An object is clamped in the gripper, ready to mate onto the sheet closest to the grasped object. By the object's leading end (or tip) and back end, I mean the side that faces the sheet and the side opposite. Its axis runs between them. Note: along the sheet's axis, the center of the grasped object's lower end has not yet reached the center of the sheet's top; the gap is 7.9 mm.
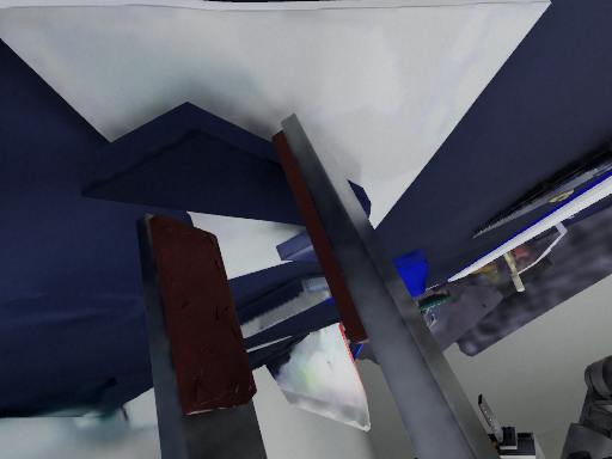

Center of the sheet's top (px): [303, 199]
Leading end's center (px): [306, 211]
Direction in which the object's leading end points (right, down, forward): [-0.39, -0.87, 0.30]
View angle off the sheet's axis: 67°
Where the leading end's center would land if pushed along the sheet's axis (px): [299, 192]
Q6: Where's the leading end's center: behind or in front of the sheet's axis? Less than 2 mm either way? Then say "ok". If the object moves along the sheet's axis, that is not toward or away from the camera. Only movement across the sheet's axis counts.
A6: In front
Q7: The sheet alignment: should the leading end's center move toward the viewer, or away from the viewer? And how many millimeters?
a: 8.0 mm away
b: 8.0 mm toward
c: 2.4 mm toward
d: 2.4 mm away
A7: a
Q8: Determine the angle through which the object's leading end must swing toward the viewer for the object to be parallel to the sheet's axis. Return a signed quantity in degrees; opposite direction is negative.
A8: -1
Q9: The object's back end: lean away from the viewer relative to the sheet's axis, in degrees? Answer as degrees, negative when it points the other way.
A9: 1
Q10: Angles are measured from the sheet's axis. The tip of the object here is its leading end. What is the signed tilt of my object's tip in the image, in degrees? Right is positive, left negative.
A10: -3°
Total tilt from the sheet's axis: 4°
